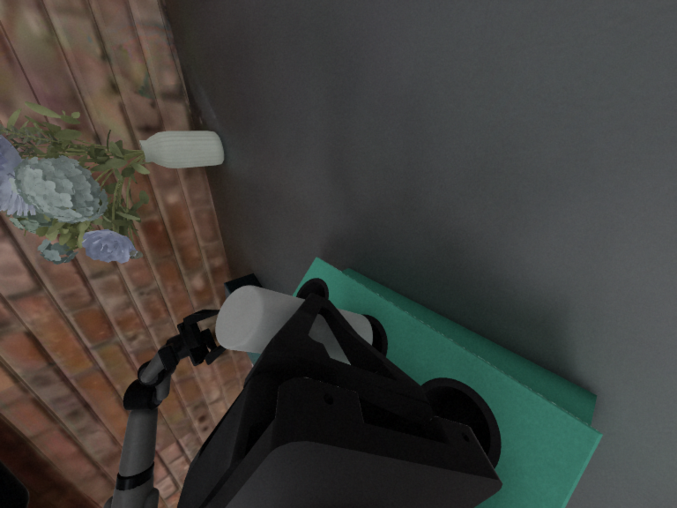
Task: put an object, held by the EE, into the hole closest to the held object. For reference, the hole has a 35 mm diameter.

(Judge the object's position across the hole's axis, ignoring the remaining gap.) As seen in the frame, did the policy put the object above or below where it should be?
Above

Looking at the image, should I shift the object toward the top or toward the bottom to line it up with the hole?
Shift it toward the bottom of the image.

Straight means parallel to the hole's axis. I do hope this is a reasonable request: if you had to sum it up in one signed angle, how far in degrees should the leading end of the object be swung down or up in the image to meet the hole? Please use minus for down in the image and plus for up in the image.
-3.9°

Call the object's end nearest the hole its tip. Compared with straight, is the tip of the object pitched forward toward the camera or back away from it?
The tip is pitched forward toward the camera.

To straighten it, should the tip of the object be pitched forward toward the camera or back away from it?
The tip should be pitched back away from the camera.

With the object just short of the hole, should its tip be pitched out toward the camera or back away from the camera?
Back away from the camera
